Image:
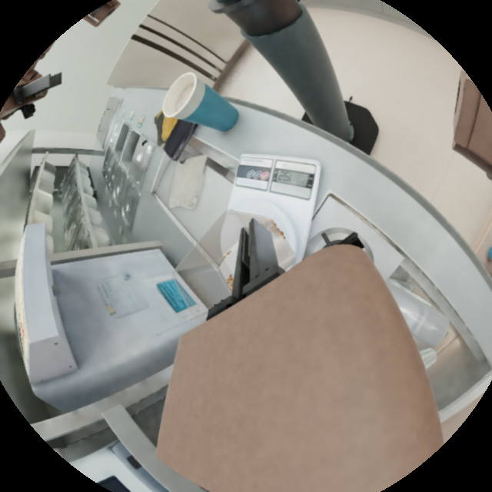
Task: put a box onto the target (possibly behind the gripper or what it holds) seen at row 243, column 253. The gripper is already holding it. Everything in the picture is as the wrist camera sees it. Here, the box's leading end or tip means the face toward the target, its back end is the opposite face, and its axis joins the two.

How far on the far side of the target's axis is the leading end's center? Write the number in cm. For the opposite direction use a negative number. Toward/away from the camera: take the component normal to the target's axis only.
-1.07
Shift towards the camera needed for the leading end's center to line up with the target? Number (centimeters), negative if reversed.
-1.07
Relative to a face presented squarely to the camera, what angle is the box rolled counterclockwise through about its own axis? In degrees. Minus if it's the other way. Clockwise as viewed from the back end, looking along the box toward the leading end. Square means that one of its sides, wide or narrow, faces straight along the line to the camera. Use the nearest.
15
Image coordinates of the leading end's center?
(250, 262)
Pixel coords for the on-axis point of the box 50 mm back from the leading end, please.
(228, 270)
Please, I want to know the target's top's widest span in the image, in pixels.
87 px
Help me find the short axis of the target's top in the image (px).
74 px
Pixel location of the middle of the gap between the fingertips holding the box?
(256, 231)
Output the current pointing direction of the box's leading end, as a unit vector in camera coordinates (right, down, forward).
[0.55, -0.12, 0.83]
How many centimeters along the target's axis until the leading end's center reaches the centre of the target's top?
Unclear from this far: probably 2.40 to 5.60 cm. A closer look would help.
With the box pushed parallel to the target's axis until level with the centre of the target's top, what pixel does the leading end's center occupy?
(263, 258)
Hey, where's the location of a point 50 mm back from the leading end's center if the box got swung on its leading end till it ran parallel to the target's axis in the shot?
(228, 269)
